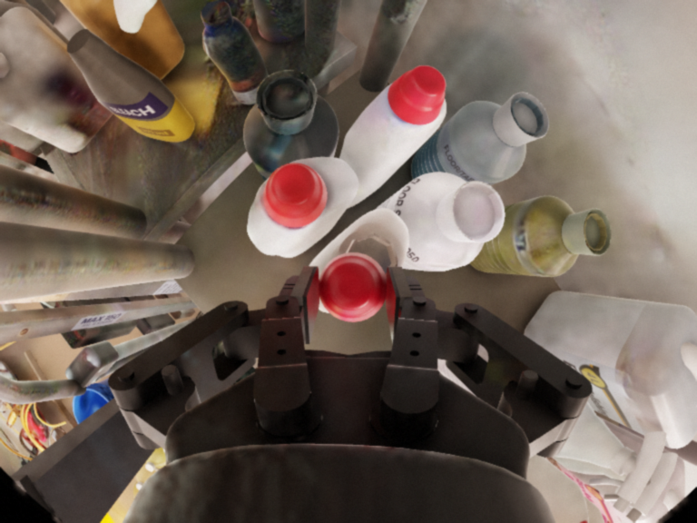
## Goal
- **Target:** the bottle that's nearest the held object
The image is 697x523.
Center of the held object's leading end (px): [352, 287]
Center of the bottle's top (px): [372, 260]
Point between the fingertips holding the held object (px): [352, 289]
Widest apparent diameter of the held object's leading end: 69 px
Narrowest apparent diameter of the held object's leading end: 68 px
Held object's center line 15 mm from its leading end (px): [351, 286]
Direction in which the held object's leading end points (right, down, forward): [0.05, 0.09, 1.00]
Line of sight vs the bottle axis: 11 deg
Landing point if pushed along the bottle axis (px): [351, 286]
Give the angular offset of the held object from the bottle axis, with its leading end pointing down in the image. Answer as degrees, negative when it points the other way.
5
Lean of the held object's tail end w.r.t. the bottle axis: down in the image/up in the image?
Up
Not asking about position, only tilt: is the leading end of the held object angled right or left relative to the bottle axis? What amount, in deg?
Right, 9 deg
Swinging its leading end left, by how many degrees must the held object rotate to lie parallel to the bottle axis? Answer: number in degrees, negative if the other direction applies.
9
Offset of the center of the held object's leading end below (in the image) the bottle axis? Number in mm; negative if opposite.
13.2
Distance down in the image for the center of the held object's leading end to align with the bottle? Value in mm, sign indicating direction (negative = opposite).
-13.2
